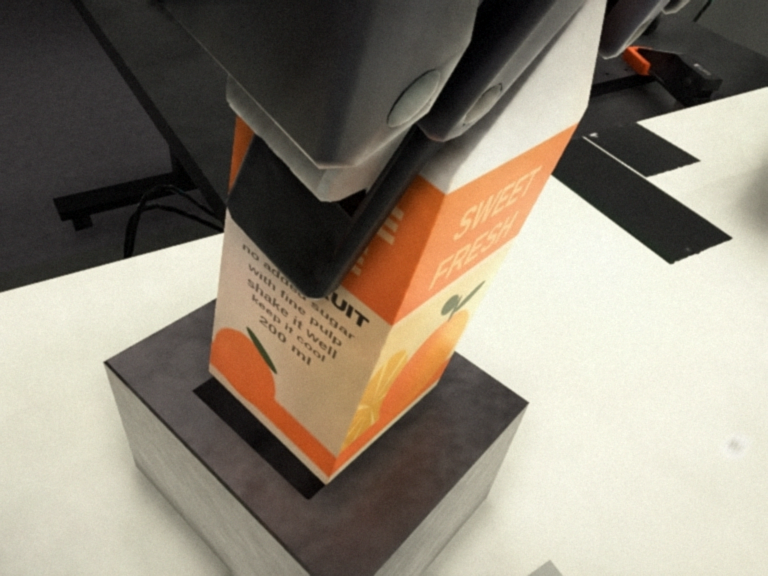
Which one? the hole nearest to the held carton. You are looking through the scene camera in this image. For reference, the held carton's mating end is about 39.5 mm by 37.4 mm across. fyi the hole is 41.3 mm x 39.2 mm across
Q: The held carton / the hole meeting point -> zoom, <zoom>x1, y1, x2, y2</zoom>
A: <zoom>50, 116, 510, 576</zoom>
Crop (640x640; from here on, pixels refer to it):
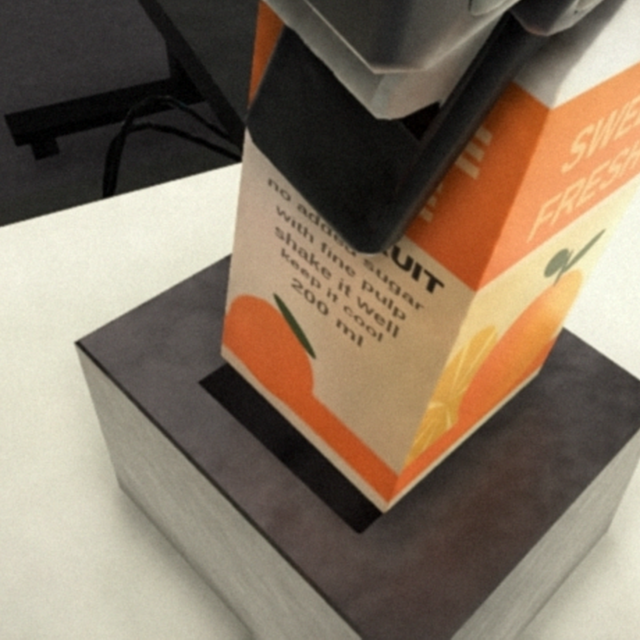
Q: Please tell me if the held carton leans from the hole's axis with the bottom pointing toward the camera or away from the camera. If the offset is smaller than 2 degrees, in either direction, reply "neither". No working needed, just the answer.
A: neither
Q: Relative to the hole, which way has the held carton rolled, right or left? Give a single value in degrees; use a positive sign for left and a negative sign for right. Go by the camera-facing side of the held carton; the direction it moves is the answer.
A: -1.3
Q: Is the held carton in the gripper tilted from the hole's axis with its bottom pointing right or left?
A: left
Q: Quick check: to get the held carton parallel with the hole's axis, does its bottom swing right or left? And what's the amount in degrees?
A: right, 8.2 degrees
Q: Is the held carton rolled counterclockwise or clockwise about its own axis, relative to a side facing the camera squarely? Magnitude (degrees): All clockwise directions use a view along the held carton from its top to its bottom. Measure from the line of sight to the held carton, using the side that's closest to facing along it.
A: clockwise, 30.3 degrees
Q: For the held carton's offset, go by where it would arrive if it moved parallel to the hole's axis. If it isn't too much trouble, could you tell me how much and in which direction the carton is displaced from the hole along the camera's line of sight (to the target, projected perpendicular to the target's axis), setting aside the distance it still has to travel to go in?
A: 0.7 mm toward the camera
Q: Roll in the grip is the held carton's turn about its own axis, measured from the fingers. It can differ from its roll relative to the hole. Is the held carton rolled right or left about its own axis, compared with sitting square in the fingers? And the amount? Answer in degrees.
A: left, 2.8 degrees
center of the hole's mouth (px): [367, 381]
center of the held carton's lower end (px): [386, 365]
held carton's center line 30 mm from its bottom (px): [425, 239]
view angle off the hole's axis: 37.4 degrees
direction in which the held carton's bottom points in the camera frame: [-0.25, 0.70, 0.67]
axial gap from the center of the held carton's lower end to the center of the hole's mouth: 5.7 mm
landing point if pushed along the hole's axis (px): [385, 385]
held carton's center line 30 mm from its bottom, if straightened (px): [396, 233]
